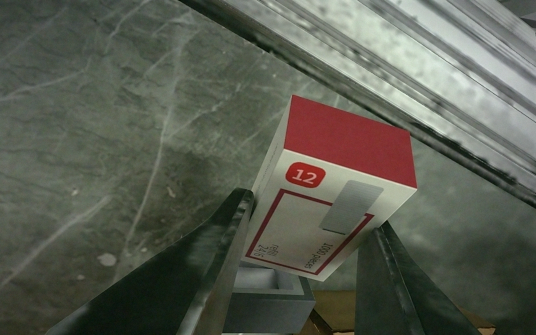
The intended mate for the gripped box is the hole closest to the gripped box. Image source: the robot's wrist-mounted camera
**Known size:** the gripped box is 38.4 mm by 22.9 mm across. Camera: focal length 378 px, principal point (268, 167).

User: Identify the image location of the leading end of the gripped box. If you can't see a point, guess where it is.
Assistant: (281, 245)
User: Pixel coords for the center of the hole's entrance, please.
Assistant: (247, 266)
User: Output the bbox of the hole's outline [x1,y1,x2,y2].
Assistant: [202, 244, 294, 289]
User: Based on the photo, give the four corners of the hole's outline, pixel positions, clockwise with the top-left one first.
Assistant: (202, 244), (281, 250), (294, 289), (205, 286)
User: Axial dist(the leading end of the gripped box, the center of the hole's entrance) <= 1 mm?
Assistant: no
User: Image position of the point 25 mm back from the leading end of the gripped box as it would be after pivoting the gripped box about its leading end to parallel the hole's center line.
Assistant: (301, 197)
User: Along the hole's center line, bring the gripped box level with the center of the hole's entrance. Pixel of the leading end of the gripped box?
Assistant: (267, 278)
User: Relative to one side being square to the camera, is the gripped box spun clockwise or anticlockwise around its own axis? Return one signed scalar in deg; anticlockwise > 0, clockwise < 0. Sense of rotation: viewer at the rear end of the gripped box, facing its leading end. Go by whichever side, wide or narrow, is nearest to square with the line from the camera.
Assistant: 23
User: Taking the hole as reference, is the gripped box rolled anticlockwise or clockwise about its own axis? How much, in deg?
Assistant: 14° clockwise
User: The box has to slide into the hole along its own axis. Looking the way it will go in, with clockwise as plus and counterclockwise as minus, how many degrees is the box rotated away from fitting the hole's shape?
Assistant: +14°
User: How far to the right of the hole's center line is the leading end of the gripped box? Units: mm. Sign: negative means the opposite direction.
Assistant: 10
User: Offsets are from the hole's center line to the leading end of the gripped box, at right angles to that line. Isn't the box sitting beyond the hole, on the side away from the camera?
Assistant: No
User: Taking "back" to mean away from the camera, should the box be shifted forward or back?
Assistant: back
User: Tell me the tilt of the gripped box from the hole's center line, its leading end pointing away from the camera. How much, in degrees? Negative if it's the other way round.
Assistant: 20
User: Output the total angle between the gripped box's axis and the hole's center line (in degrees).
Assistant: 21
